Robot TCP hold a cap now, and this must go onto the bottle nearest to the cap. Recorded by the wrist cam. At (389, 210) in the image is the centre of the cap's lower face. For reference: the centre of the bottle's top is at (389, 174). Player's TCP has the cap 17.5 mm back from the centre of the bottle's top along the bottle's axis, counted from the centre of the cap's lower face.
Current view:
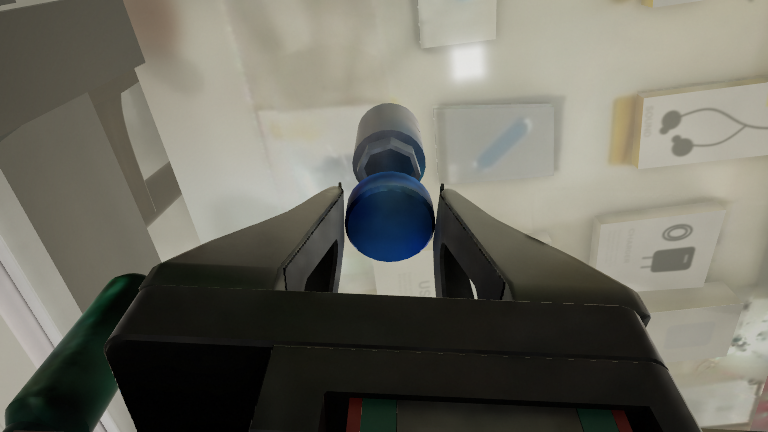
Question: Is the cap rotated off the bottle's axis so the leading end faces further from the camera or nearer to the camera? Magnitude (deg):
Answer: Nearer, 1°
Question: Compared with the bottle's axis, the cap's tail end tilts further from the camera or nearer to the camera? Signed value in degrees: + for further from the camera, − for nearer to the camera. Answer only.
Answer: +1
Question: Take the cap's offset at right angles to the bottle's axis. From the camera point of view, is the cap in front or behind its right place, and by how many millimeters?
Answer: Behind, 4.0 mm
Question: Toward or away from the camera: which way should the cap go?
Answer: Toward the camera
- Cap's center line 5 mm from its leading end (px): (389, 218)
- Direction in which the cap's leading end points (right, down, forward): [0.00, -0.51, 0.86]
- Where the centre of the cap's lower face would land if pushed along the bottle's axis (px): (389, 185)
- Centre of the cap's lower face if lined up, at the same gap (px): (389, 198)
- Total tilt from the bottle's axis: 1°
